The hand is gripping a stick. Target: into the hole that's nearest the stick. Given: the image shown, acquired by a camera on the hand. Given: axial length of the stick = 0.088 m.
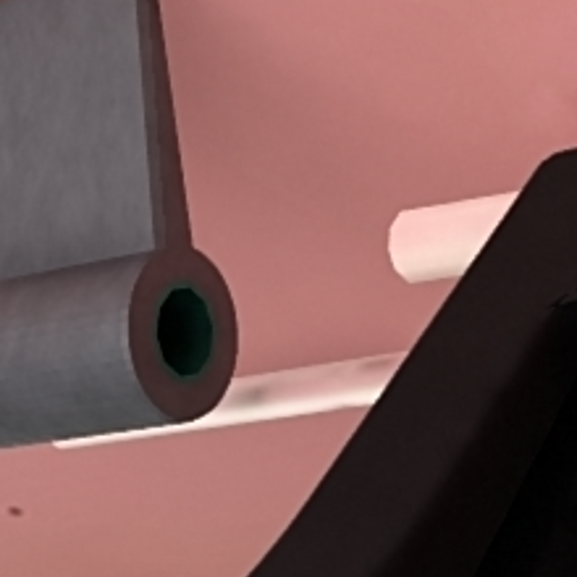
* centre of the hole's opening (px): (185, 331)
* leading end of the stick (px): (406, 247)
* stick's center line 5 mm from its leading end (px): (460, 238)
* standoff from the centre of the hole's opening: 24 mm
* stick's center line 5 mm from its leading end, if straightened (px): (461, 237)
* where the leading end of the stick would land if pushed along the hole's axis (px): (163, 291)

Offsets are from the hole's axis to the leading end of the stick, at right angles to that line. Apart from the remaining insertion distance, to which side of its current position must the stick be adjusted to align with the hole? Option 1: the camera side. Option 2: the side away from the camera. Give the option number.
2

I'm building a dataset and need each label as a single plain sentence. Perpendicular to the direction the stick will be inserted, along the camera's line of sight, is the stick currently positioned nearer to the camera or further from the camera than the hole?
It is positioned nearer to the camera.

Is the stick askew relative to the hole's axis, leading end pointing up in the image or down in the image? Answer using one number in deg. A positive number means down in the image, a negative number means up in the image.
-1
